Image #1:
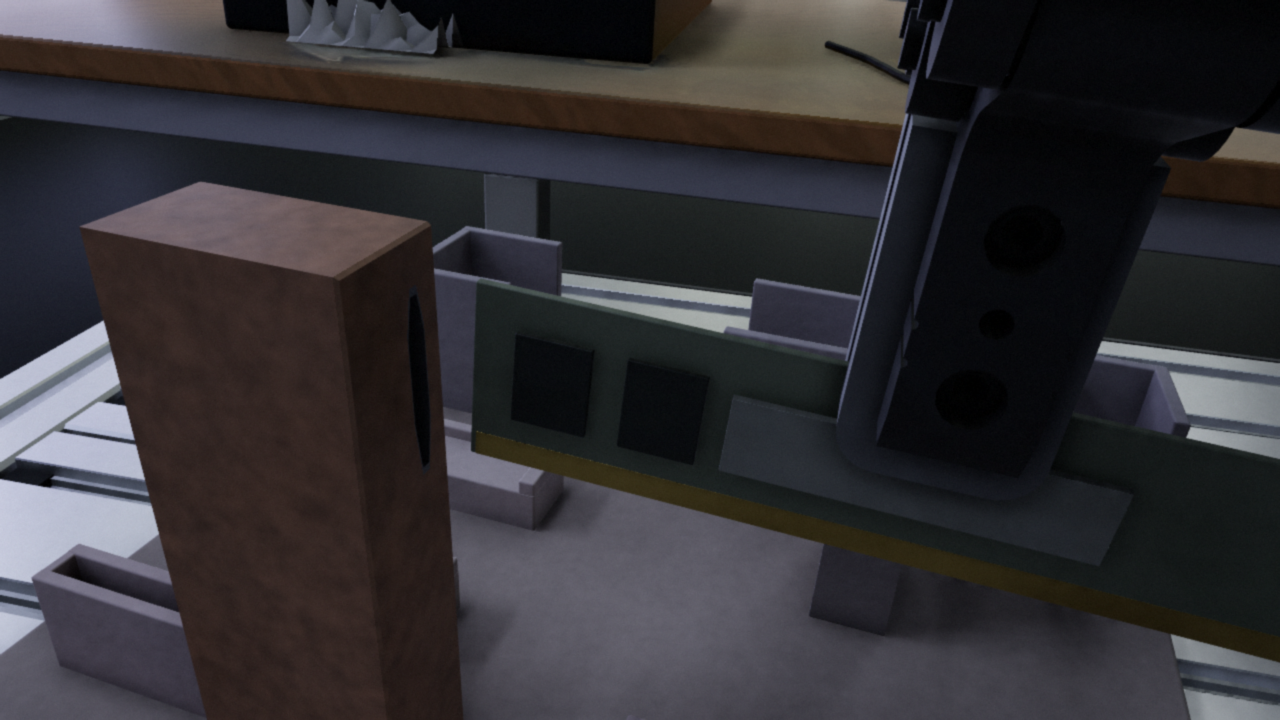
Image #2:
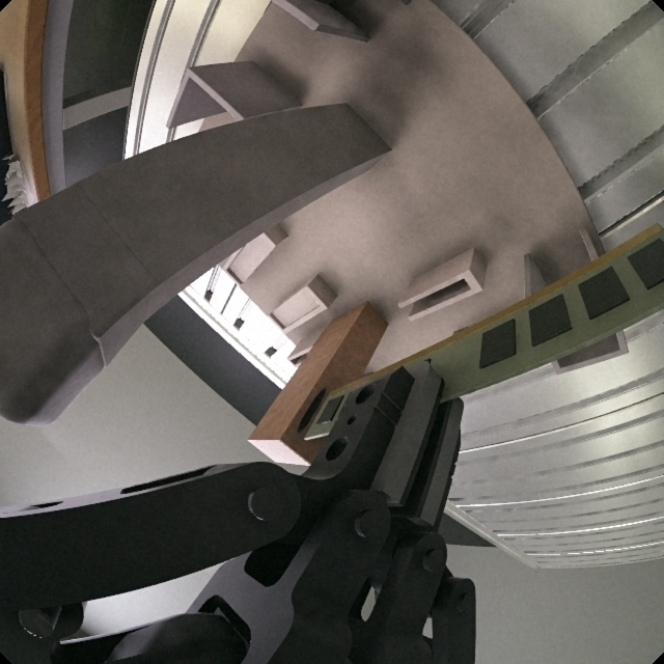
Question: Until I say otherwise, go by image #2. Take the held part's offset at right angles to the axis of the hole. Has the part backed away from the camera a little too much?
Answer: No
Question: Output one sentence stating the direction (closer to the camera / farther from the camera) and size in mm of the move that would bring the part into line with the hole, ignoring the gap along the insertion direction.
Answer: Move it 3.1 mm farther from the camera.
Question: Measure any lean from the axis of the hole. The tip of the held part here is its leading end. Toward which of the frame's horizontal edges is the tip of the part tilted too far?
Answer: Toward the bottom edge
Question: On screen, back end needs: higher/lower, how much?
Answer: Lower, 6°
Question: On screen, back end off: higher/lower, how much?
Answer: Higher, 6°
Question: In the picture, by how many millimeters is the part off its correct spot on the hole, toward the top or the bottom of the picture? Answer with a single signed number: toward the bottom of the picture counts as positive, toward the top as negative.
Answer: +3.0 mm
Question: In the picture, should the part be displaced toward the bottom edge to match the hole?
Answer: No
